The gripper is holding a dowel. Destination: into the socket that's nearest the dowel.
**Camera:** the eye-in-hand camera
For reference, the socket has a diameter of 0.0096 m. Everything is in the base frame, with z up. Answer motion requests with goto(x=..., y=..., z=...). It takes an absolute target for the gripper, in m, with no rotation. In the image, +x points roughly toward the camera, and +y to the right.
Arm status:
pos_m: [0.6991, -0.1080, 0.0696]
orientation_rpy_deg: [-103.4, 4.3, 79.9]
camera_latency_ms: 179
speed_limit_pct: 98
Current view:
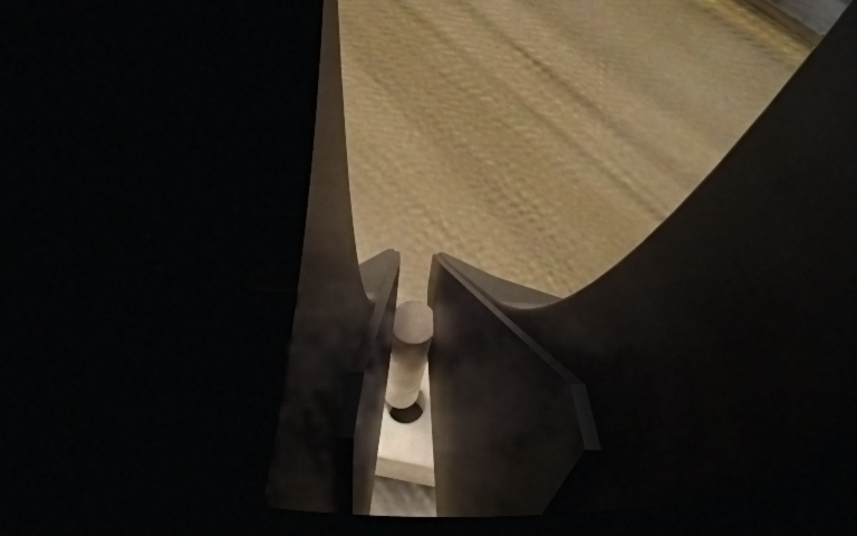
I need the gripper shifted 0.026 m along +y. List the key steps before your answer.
Now at [0.6991, -0.1080, 0.0696]
Move by [0.0000, 0.0260, 0.0000]
x: 0.6991 + 0.0000 = 0.6991
y: -0.1080 + 0.0260 = -0.0820
z: 0.0696 + 0.0000 = 0.0696
=> goto(x=0.6991, y=-0.0820, z=0.0696)
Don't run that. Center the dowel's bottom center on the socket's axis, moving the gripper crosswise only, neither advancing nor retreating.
goto(x=0.7019, y=-0.1071, z=0.0696)
